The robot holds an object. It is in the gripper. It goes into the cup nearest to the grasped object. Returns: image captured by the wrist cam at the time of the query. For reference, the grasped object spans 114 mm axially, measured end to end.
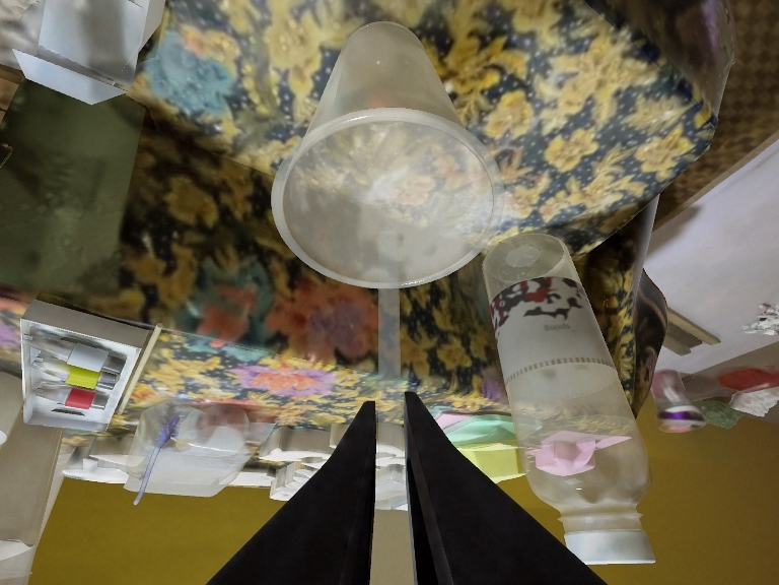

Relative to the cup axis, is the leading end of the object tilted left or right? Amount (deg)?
right, 1°
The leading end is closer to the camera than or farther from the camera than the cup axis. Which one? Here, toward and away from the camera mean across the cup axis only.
farther
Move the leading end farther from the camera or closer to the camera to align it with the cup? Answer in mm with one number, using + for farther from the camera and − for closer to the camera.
-3.0
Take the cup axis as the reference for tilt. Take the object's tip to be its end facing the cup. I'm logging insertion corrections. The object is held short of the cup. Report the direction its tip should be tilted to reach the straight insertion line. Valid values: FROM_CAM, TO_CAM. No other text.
FROM_CAM
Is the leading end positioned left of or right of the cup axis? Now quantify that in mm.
left, 0.3 mm
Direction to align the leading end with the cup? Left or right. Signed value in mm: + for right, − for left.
0.3
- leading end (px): (388, 230)
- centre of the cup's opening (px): (388, 221)
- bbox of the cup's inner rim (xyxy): [282, 122, 493, 284]
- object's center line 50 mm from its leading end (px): (389, 366)
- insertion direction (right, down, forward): [-0.03, -0.80, 0.60]
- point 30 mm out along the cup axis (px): (390, 286)
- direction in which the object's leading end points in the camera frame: [-0.01, -0.92, 0.38]
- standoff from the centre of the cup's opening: 1.8 mm
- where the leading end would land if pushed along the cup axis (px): (387, 227)
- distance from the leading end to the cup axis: 3.0 mm
